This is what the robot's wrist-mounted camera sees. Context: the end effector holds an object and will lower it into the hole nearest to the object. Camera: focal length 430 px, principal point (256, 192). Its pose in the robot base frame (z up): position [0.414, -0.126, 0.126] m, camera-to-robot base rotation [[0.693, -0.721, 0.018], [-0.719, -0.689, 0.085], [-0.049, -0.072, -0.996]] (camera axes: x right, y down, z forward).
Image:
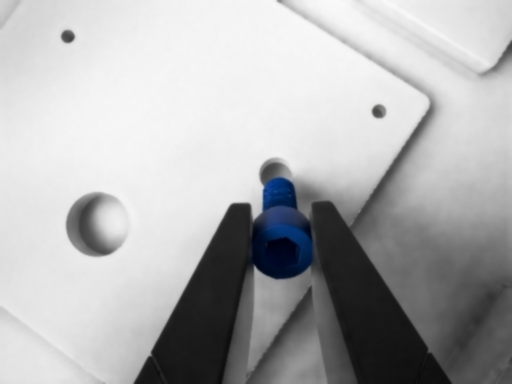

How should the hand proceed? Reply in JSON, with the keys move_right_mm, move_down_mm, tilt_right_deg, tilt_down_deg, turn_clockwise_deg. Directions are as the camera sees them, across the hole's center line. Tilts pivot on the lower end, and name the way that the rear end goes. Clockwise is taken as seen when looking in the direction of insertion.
{"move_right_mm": -0.6, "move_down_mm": -4.9, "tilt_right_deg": -1, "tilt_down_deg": -29, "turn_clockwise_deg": 0}

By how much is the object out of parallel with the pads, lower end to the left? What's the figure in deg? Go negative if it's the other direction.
0

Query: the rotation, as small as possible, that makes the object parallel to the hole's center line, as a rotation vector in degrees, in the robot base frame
[-21, 20, 0]

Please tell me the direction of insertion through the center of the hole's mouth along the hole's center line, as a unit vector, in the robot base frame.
[0.00, 0.00, -1.00]

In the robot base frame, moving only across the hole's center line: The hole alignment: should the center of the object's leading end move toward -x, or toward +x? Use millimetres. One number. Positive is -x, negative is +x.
-3.1

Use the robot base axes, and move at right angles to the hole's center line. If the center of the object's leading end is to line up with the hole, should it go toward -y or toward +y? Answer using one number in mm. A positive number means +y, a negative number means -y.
3.8

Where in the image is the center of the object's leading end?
(278, 191)

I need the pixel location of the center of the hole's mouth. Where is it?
(276, 174)

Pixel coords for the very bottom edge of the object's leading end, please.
(278, 205)

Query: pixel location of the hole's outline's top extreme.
(276, 157)

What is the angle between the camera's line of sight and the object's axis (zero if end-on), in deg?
25 degrees

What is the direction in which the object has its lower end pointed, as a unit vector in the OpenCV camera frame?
[0.03, -0.43, 0.90]

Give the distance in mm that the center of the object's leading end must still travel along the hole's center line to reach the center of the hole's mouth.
Unclear when looking along the axis: about 0 to 10 mm. A look from the side would help.

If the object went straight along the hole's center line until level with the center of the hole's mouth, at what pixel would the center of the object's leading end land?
(278, 192)

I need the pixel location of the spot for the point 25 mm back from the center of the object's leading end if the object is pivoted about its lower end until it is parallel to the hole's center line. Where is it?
(279, 181)
